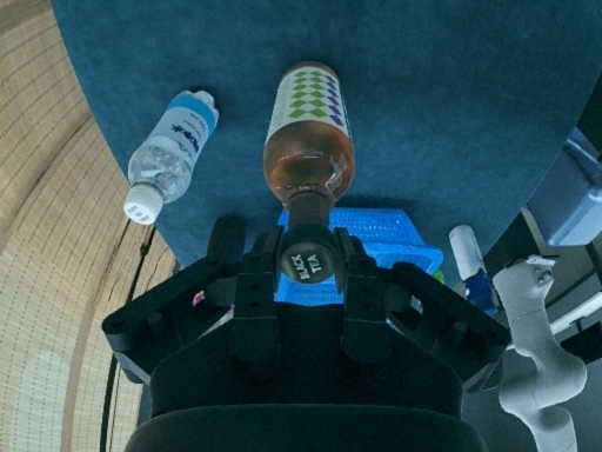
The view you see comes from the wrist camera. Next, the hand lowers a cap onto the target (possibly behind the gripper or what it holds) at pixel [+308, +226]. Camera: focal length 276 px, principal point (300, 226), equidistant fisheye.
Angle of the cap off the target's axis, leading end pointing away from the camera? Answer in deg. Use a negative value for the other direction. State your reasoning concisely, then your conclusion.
If it were straight, the cap would be seen about 57° from end-on
It's seen about 36° from end-on
Its rear end leans 57 - 36 = 21° nearer to the camera, so its leading end points further from the camera
Answer: 21
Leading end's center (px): (308, 245)
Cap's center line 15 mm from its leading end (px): (308, 263)
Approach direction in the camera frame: [0.03, -0.79, 0.61]
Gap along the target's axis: 12.9 mm
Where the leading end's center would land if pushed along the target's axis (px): (309, 226)
